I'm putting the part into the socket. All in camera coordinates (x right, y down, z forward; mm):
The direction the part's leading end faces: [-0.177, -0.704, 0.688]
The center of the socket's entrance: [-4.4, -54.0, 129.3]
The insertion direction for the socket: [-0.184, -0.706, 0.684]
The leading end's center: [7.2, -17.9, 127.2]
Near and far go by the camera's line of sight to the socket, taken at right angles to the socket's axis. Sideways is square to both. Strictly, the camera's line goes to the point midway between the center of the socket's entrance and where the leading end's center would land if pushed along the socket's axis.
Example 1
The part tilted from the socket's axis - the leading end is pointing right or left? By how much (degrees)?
0°
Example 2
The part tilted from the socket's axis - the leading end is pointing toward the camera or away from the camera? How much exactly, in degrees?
0°
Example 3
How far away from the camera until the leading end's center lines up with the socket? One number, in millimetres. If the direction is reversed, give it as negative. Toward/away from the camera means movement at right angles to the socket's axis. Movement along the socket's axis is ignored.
-24.4
